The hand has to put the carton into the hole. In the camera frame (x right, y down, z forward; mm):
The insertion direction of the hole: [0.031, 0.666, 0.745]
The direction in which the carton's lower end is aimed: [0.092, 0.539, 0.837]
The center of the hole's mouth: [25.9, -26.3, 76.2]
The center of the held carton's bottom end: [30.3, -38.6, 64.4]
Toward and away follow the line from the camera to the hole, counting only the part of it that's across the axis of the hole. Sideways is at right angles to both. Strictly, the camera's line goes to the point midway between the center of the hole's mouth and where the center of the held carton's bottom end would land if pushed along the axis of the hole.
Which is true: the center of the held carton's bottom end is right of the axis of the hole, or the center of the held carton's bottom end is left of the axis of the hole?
right
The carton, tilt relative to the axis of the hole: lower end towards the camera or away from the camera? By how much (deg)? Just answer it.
away, 10°
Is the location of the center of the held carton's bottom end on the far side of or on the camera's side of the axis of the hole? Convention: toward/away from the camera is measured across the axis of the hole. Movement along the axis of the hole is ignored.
far side
